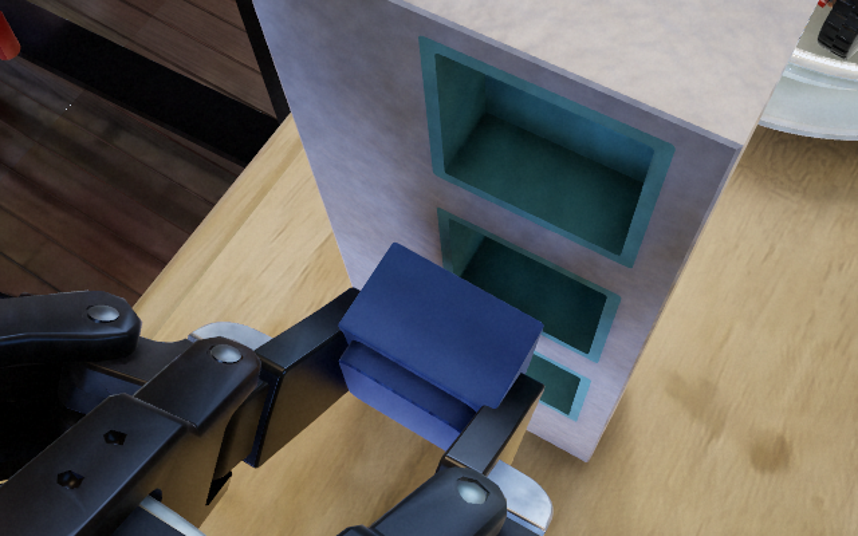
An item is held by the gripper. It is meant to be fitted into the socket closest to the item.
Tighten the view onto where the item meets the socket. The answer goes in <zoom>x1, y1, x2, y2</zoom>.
<zoom>290, 20, 670, 400</zoom>
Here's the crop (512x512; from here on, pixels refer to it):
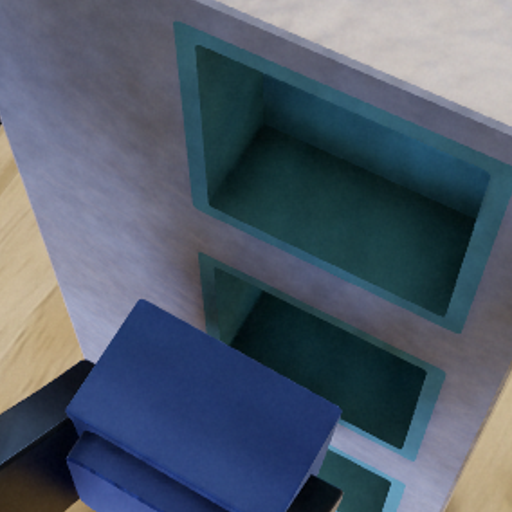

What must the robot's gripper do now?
Twist the item 4° anticlockwise, as seen from its tail end. Shift the item 8 mm to the right and 2 mm away from the viewer. Then guide it straight in.

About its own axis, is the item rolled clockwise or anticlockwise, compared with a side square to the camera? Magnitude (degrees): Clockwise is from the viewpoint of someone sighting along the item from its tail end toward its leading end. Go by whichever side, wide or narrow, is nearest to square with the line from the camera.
8° anticlockwise

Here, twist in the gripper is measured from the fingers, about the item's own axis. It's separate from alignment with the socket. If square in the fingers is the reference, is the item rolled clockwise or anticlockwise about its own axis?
clockwise

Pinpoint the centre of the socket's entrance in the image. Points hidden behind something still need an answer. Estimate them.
(313, 363)

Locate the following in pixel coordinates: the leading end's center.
(235, 388)

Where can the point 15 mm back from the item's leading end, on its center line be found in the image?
(183, 474)

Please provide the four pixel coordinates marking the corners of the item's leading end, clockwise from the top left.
(139, 295), (344, 408), (320, 470), (147, 373)

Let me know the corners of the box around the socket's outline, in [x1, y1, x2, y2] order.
[213, 265, 427, 450]

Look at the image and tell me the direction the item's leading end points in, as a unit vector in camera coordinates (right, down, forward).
[0.51, -0.80, 0.31]

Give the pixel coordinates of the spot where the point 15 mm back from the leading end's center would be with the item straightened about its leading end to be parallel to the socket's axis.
(183, 474)

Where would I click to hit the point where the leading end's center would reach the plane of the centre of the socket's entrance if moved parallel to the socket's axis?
(269, 333)
